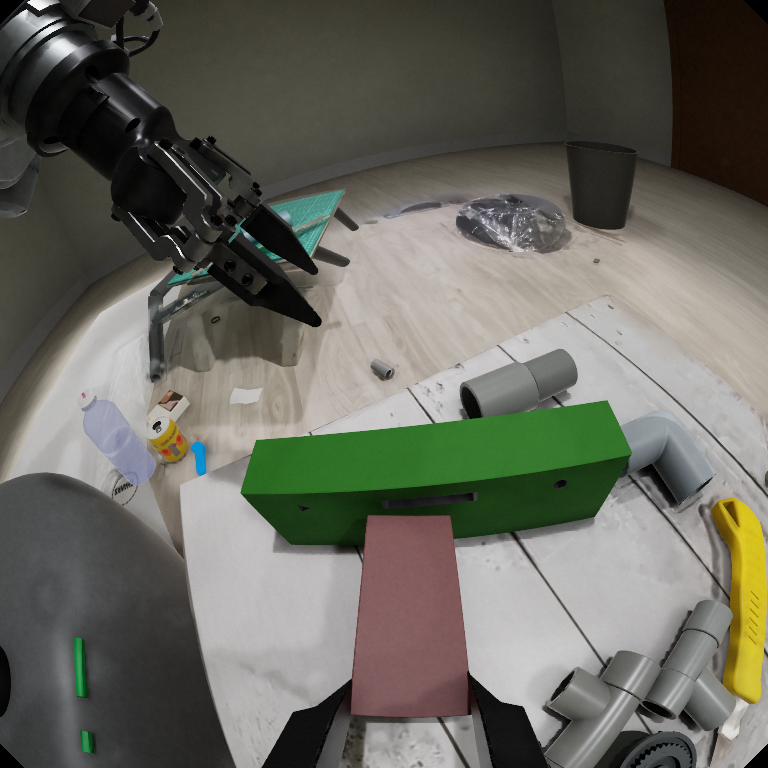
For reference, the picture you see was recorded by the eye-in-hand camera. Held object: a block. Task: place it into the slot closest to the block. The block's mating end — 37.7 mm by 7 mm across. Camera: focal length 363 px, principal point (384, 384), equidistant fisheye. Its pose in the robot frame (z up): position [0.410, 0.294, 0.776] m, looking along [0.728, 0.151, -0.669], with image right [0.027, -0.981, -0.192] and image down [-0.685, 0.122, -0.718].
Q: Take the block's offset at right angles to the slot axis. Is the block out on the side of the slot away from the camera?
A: Yes
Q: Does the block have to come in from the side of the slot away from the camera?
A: Yes
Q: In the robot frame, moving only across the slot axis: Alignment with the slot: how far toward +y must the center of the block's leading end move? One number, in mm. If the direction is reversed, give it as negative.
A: -10
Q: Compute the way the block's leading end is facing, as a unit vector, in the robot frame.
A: [1.00, 0.02, -0.08]
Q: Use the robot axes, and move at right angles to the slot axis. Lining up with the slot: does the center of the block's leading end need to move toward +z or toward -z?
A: +z
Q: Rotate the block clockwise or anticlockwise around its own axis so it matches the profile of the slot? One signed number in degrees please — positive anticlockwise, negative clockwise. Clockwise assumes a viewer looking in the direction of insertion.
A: 12
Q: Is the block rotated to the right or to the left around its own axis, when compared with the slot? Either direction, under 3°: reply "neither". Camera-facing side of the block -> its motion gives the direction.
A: Right
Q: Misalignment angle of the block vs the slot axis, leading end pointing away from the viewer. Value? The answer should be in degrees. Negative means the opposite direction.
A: 5
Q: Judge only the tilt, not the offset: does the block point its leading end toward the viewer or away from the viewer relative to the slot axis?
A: Away
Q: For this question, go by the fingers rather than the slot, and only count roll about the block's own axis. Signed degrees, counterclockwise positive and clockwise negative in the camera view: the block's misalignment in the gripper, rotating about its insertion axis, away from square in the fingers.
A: -7°
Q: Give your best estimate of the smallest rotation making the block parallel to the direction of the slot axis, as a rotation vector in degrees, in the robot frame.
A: [0, -4, -1]
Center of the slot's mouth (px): (429, 501)
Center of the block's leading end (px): (408, 518)
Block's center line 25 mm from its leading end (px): (409, 571)
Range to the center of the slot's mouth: 16.0 cm
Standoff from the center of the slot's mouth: 6 mm
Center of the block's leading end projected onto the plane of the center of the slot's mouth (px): (408, 507)
